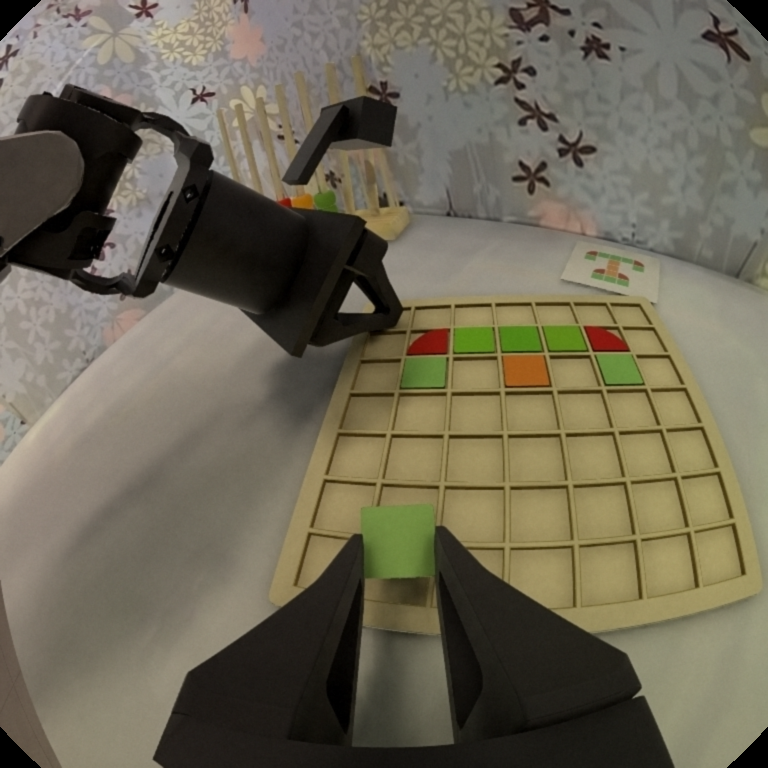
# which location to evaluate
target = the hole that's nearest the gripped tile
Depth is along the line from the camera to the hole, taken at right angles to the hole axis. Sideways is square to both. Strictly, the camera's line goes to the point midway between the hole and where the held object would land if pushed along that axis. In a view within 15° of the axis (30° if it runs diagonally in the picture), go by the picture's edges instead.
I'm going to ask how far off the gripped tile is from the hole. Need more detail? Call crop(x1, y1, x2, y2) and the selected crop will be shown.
crop(310, 450, 500, 640)
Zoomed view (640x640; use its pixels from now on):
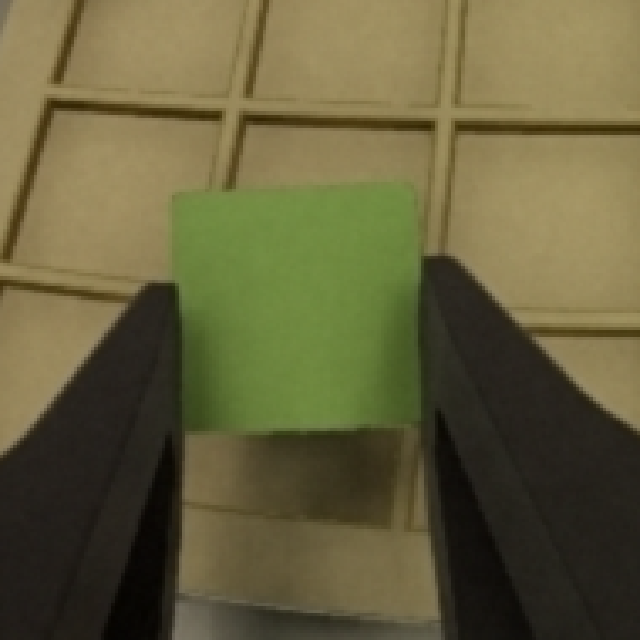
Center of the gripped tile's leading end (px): (298, 311)
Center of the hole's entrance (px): (290, 412)
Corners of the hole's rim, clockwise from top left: (202, 305), (413, 322), (386, 525), (163, 498)
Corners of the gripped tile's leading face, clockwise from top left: (176, 199), (414, 187), (429, 424), (176, 434)
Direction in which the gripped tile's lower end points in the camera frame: [0.10, 0.54, 0.83]
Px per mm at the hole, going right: 8.3
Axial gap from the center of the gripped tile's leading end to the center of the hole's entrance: 26.7 mm
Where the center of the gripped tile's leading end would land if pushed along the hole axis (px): (334, 380)

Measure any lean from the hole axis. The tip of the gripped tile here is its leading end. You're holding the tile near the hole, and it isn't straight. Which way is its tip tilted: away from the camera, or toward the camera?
away

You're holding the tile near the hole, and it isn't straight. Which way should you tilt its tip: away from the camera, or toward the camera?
toward

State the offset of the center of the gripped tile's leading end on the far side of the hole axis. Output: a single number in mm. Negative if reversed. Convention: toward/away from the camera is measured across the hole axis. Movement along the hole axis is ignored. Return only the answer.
+0.8

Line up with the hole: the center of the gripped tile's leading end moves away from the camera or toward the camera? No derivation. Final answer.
Toward

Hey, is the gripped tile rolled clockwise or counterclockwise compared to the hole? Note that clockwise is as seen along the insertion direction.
Counterclockwise

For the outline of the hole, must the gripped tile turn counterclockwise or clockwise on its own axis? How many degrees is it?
Clockwise, 9°
